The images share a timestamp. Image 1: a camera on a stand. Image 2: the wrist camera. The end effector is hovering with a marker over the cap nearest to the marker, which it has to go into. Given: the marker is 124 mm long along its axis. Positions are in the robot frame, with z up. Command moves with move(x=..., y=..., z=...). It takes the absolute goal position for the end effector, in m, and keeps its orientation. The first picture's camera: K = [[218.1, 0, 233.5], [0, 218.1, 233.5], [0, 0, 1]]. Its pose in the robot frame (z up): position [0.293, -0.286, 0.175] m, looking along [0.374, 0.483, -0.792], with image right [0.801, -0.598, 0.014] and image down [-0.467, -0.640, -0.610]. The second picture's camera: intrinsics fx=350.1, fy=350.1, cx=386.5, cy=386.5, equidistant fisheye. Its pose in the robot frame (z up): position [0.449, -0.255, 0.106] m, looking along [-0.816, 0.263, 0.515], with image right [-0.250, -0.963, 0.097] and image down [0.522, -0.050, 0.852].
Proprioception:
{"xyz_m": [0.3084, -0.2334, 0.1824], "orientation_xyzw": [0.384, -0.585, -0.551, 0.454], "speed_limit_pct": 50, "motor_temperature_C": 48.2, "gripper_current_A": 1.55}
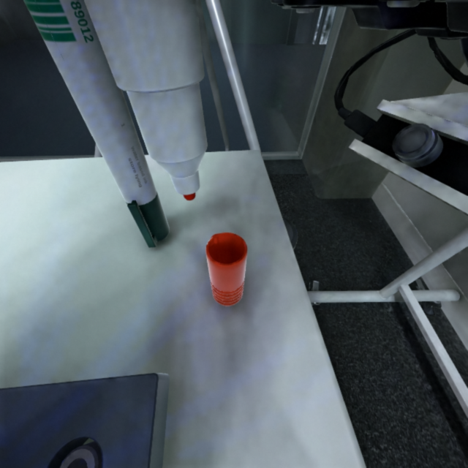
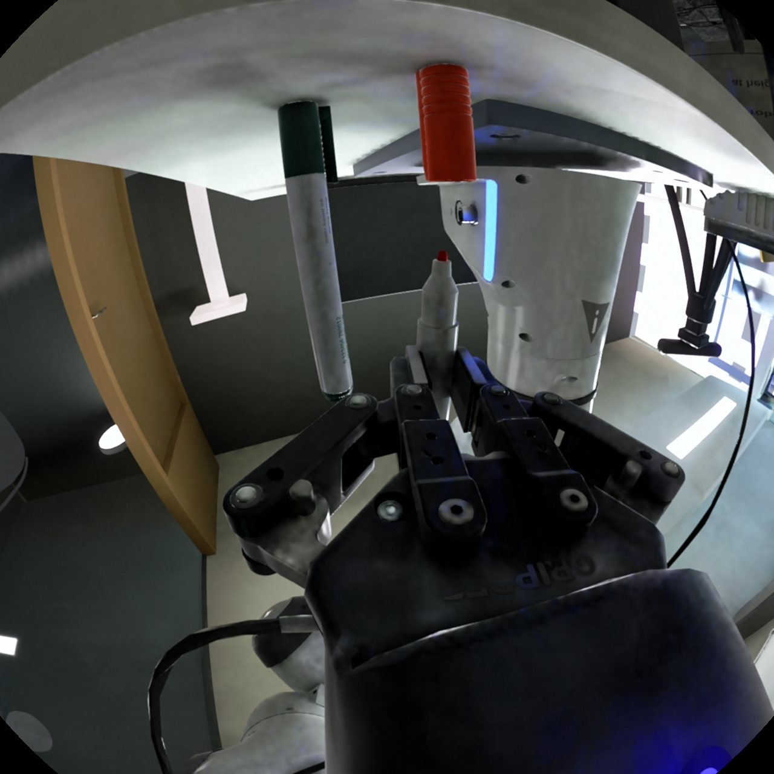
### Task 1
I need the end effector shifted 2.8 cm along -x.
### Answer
move(x=0.2804, y=-0.2334, z=0.1824)

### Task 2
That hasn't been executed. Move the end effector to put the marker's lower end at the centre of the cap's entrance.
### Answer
move(x=0.3171, y=-0.2393, z=0.1552)
